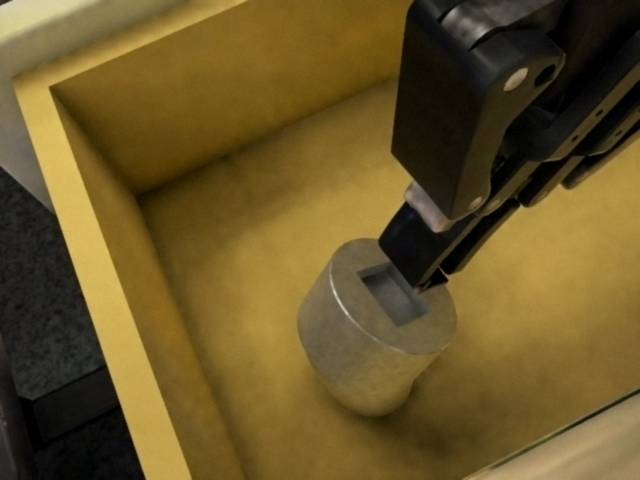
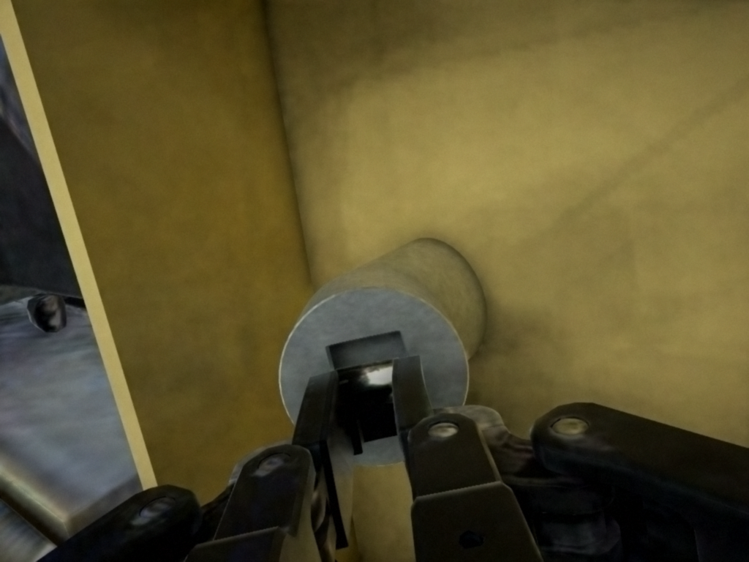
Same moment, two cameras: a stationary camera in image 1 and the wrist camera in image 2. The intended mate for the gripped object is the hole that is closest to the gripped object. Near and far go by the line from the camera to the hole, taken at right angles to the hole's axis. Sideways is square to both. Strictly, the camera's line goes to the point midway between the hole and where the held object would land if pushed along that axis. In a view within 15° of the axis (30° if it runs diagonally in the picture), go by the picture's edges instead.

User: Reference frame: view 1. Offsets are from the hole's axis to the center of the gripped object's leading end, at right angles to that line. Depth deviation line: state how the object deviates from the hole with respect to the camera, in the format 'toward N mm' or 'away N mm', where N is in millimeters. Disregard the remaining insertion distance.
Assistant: away 0.7 mm

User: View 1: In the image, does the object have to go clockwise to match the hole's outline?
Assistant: No.

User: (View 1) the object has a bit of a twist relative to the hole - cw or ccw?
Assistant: cw
